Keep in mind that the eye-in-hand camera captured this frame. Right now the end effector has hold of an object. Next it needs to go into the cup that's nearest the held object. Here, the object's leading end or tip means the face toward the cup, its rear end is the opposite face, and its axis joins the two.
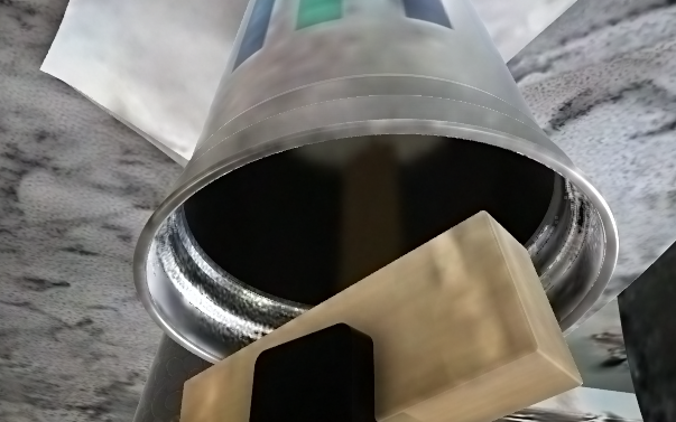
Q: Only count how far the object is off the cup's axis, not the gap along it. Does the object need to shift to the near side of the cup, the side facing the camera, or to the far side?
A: far
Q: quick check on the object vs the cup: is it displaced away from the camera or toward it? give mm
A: toward the camera, 5.3 mm
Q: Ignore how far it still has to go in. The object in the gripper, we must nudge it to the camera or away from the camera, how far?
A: Away from the camera, 5.3 mm.
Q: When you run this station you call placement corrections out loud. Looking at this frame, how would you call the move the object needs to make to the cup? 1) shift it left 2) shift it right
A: 2
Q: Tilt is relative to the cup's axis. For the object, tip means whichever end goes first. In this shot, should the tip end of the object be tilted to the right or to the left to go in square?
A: It should be tilted to the right.
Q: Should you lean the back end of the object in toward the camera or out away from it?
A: away
